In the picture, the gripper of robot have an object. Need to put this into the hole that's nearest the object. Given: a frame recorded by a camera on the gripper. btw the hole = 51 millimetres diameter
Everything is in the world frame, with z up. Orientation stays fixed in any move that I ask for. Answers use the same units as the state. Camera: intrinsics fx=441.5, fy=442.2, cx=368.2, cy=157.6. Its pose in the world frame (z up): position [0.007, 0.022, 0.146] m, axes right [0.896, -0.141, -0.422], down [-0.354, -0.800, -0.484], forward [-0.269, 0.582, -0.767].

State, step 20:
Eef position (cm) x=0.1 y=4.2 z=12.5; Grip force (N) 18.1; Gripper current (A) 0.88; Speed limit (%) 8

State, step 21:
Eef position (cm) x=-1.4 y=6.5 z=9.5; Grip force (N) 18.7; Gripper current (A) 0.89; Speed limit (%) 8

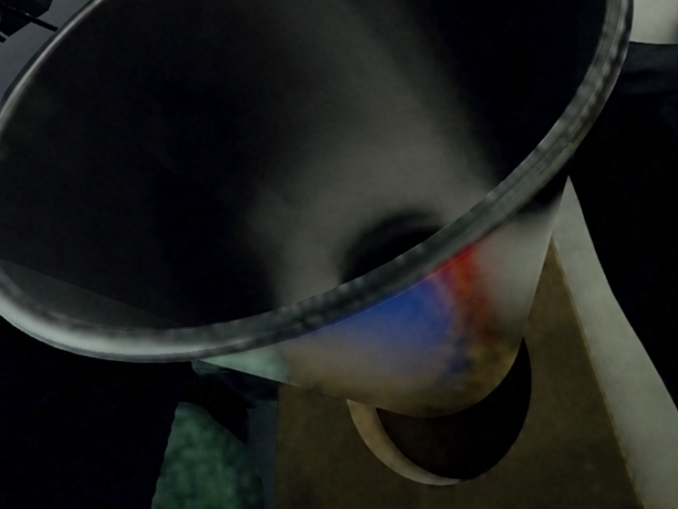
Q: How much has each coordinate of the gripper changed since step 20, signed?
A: x=-1.5 y=2.3 z=-3.0

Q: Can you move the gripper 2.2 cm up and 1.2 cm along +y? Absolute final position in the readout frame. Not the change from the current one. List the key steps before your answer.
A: Now at x=-1.4 y=6.5 z=9.5
Move by x=0.0 y=1.2 z=2.2
x: -1.4 + 0.0 = -1.4
y: 6.5 + 1.2 = 7.7
z: 9.5 + 2.2 = 11.7
Answer: x=-1.4 y=7.7 z=11.7
